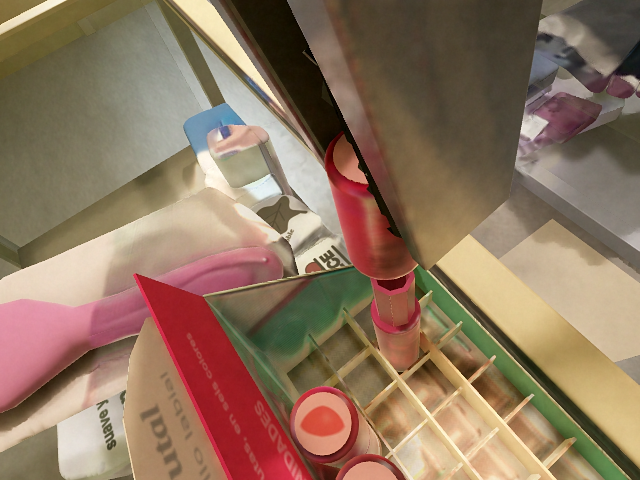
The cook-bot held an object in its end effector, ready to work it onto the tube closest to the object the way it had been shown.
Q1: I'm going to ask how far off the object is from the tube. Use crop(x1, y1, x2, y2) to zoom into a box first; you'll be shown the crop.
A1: crop(320, 170, 540, 390)
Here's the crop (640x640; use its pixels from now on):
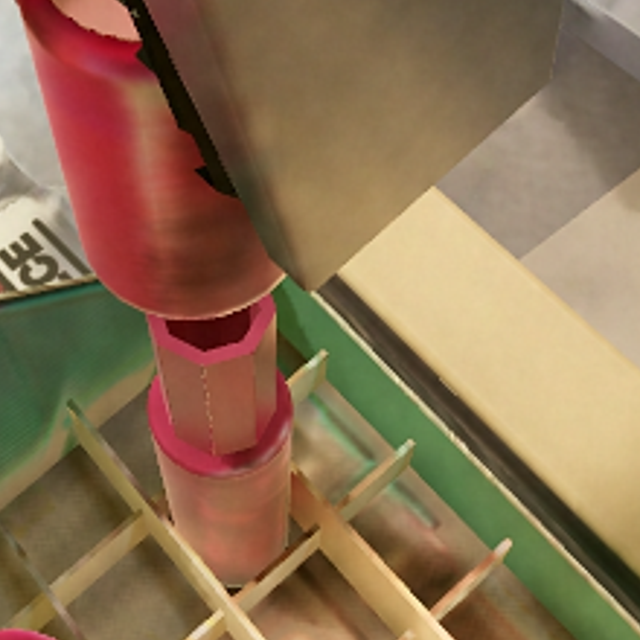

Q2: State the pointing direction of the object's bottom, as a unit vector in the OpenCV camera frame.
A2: [0.19, 0.53, 0.83]

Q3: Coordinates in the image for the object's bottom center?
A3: [190, 222]

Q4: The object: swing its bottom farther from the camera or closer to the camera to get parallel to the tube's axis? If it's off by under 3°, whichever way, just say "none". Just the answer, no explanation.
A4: none

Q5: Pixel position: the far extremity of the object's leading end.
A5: [180, 132]

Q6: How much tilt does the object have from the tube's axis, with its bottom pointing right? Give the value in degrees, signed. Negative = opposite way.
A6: 0

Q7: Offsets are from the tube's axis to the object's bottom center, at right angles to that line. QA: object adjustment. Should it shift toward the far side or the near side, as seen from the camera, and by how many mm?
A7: Far side, 6 mm

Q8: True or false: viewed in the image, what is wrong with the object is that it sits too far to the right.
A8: False

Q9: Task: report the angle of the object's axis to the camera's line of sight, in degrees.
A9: 31

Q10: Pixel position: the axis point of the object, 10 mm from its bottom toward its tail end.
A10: [182, 149]

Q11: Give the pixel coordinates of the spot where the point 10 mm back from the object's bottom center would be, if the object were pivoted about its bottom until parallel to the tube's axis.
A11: [182, 151]

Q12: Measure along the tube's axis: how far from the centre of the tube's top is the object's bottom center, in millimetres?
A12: 27 mm

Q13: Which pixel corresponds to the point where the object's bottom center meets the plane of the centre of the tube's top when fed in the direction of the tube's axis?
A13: [207, 362]

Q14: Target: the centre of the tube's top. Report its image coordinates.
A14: [208, 304]
